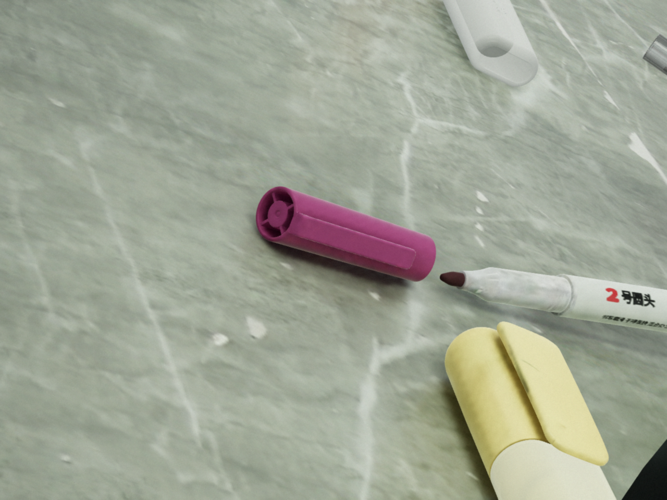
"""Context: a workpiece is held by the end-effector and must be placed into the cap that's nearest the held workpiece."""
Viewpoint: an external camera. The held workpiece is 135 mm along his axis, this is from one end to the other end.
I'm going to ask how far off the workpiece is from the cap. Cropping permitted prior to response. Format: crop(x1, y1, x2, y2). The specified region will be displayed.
crop(400, 170, 570, 340)
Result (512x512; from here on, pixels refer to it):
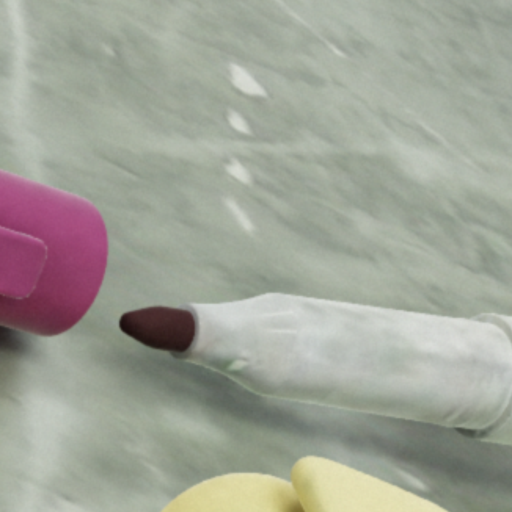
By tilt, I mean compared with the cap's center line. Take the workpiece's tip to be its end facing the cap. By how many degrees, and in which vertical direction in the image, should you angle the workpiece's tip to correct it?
7° up
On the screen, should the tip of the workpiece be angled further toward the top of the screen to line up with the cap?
Yes
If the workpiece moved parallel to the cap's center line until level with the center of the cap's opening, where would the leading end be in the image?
x=58, y=302
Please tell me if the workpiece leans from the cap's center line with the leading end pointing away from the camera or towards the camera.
Away
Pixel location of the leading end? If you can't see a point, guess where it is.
x=122, y=321
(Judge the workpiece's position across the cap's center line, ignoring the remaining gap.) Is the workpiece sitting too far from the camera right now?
No
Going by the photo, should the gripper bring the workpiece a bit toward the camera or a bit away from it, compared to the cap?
A bit away from the camera, 1.0 mm.
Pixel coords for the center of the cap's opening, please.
x=60, y=266
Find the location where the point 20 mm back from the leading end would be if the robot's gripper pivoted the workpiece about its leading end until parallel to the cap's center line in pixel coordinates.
x=316, y=380
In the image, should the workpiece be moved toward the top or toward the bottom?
Top
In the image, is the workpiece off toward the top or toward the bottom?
Bottom
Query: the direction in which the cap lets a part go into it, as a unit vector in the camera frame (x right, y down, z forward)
[-0.78, -0.23, -0.58]
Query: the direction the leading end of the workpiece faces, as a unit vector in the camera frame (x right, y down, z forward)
[-0.83, -0.13, -0.55]
